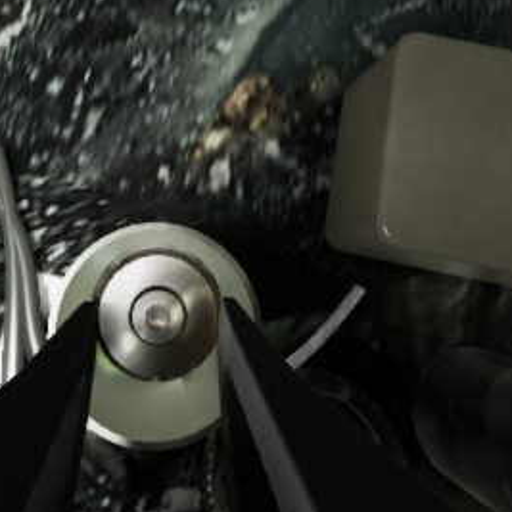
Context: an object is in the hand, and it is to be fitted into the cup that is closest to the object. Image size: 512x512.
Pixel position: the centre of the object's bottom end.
(158, 310)
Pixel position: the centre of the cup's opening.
(155, 331)
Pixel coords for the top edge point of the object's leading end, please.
(158, 247)
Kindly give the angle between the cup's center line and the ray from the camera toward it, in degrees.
8°
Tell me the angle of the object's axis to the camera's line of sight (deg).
11°
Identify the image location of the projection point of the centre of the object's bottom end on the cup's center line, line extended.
(155, 340)
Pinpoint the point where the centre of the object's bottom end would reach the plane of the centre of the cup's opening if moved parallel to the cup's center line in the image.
(158, 304)
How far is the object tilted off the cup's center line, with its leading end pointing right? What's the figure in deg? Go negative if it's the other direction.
0
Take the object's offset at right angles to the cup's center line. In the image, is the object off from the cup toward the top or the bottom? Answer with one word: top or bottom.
top
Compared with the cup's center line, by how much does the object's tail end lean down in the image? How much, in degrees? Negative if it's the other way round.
6
